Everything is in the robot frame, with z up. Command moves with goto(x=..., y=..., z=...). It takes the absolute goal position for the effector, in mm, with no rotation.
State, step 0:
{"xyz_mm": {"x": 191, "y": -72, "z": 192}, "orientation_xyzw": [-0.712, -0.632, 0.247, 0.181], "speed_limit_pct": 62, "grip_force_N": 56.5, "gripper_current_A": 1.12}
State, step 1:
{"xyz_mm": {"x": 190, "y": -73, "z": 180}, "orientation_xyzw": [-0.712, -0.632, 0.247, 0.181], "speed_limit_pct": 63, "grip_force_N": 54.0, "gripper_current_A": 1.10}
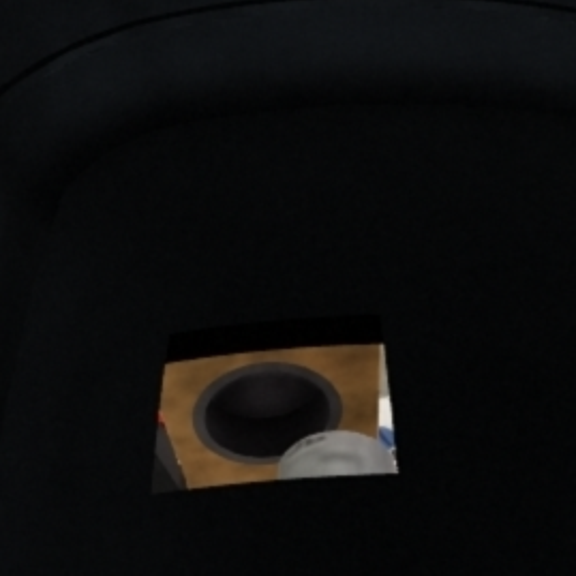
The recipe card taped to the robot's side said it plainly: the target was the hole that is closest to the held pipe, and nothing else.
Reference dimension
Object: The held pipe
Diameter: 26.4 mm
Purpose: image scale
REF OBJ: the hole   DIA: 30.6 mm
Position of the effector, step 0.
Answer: {"x": 191, "y": -72, "z": 192}
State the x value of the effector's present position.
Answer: 190 mm
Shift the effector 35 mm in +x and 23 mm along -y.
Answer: goto(x=225, y=-96, z=180)
